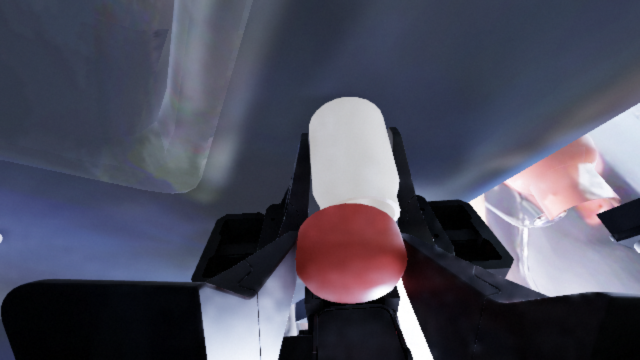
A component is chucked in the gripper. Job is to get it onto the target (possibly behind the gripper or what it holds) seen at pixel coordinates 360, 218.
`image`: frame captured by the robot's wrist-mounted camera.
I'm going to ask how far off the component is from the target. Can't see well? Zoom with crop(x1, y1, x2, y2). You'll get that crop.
crop(240, 150, 450, 360)
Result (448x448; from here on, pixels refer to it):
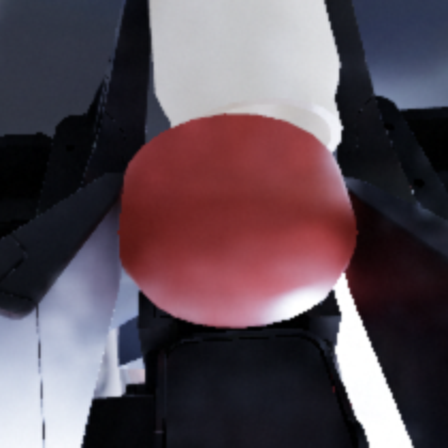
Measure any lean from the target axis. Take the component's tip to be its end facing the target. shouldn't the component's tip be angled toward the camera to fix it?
yes
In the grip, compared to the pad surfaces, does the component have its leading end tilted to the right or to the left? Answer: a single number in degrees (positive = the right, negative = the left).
-1
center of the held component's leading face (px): [230, 195]
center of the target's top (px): [256, 145]
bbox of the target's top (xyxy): [173, 98, 342, 182]
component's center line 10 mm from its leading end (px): [234, 239]
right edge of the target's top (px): [342, 135]
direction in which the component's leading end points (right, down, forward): [0.01, -0.59, 0.80]
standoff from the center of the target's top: 9.7 mm
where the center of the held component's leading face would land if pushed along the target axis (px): [225, 150]
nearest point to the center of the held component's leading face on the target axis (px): [263, 190]
